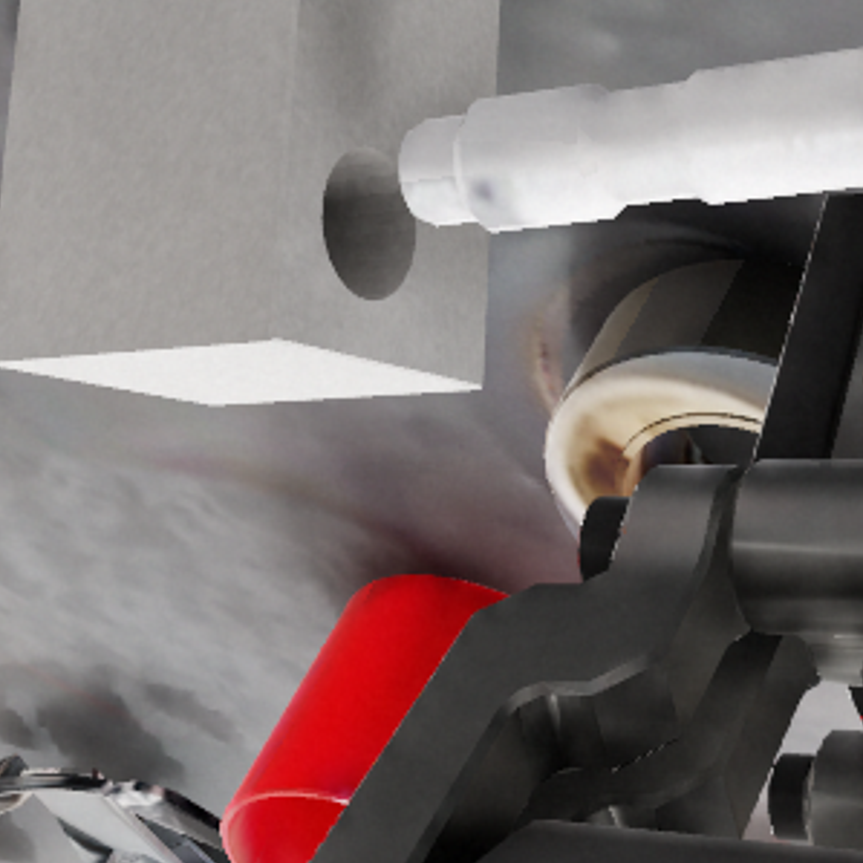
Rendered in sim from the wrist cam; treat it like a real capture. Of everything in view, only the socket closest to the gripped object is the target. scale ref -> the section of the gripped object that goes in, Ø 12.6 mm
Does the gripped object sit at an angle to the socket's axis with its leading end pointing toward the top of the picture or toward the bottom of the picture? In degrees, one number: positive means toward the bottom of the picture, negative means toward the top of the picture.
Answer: 1
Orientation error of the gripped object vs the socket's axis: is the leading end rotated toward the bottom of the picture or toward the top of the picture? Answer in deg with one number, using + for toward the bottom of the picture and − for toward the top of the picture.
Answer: 1
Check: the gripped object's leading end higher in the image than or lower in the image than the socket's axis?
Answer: higher
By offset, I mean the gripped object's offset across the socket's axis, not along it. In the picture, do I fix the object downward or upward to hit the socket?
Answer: Fix it downward in the picture.
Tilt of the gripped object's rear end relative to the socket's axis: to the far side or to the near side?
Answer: far side
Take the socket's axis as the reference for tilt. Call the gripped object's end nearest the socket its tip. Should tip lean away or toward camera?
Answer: away
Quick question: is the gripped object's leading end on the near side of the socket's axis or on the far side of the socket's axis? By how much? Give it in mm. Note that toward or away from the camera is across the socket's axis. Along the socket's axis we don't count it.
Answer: near side, 2 mm
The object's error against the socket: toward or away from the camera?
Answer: Toward
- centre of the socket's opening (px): (370, 223)
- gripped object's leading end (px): (416, 175)
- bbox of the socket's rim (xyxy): [321, 146, 416, 301]
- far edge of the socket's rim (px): (416, 217)
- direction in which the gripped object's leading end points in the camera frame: [-0.94, 0.12, 0.33]
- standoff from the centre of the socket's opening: 8 mm
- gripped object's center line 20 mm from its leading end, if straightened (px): (594, 153)
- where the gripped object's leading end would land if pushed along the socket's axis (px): (353, 182)
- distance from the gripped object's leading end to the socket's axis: 5 mm
